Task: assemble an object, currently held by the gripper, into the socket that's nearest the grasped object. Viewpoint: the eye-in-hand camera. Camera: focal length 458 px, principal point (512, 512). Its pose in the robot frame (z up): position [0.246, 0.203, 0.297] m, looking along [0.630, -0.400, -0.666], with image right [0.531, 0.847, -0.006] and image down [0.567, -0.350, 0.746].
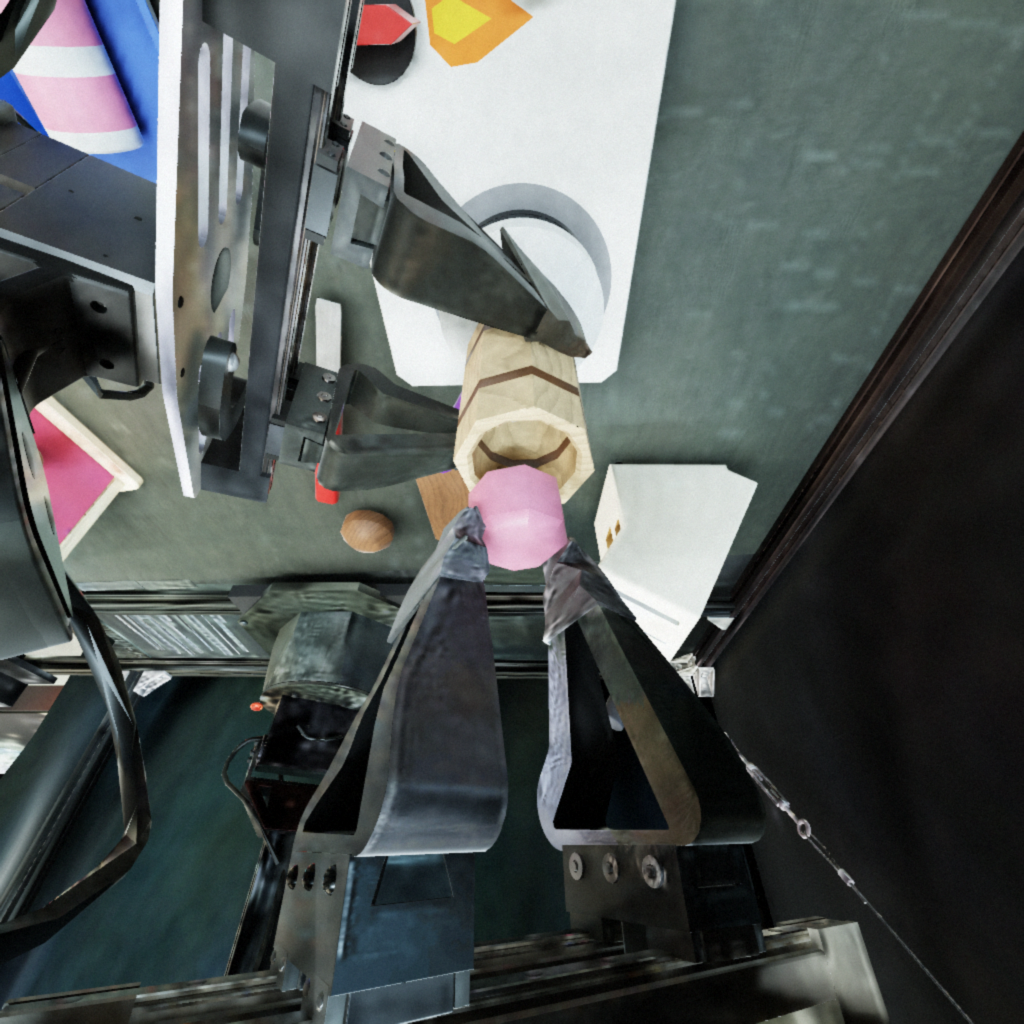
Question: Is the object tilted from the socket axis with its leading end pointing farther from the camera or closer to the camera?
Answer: Closer
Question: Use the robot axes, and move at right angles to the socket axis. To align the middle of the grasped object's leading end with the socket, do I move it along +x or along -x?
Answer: -x
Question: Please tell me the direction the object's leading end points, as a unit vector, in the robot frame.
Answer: [-0.09, -0.02, -1.00]
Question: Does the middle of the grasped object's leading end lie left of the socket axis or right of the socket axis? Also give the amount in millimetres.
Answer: Left, 3.4 mm
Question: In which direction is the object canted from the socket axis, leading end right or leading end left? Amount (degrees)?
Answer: Left, 3 degrees
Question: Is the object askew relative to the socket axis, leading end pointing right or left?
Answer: Left
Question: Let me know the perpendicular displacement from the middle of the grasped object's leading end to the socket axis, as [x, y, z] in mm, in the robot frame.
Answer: [-1.2, 4.6, 0.0]
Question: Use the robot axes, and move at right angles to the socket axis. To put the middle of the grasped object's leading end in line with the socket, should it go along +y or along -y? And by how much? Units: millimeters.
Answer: +y, 4.6 mm
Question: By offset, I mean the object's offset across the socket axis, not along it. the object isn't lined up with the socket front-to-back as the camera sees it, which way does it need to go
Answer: forward, toward the camera
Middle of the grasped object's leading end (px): (514, 486)
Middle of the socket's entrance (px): (525, 465)
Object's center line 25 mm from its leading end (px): (520, 552)
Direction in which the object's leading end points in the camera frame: [-0.06, -0.79, 0.62]
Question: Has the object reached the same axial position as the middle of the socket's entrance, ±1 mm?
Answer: No
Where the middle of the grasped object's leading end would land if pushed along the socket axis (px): (514, 473)
